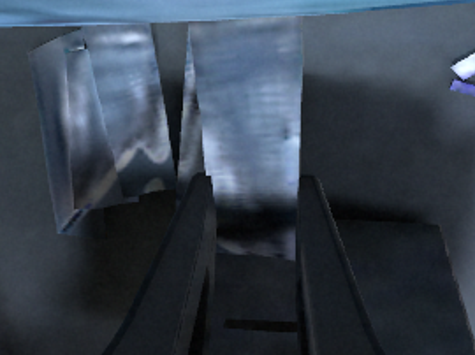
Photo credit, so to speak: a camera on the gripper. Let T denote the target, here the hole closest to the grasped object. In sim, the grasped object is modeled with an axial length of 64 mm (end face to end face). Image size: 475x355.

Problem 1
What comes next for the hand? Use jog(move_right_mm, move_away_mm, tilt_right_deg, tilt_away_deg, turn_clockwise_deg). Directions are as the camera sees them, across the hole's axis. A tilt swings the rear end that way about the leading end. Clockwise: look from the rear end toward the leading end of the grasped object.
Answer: jog(1.6, -1.8, 1, 16, 0)
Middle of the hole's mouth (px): (265, 325)
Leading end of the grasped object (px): (256, 256)
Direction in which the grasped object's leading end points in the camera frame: [0.06, 0.75, 0.66]
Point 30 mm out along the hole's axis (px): (263, 214)
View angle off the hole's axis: 40 degrees
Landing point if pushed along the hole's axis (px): (257, 318)
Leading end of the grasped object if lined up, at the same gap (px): (264, 263)
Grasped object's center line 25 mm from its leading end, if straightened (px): (253, 154)
